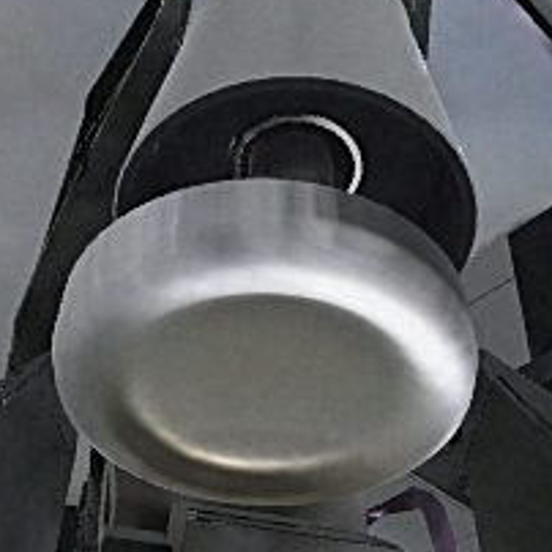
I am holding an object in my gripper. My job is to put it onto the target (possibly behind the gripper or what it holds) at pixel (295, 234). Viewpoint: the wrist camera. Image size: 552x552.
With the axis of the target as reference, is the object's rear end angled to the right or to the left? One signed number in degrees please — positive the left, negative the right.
-1

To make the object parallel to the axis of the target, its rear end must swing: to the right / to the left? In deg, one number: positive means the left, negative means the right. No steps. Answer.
1

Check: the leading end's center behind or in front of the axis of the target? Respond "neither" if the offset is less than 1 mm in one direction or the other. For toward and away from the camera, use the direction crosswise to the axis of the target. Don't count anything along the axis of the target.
behind

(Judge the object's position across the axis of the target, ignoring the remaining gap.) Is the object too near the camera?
No

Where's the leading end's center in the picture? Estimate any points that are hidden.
(265, 339)

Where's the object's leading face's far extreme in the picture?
(262, 454)

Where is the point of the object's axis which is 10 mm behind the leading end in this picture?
(264, 388)

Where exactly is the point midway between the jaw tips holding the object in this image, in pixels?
(266, 340)

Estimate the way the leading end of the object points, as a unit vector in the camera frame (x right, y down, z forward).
[0.02, -0.76, 0.65]

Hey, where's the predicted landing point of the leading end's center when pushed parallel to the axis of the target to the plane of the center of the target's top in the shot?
(270, 253)

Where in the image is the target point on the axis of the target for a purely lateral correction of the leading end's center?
(292, 321)

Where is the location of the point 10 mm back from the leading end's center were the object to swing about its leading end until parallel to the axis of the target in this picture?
(263, 388)
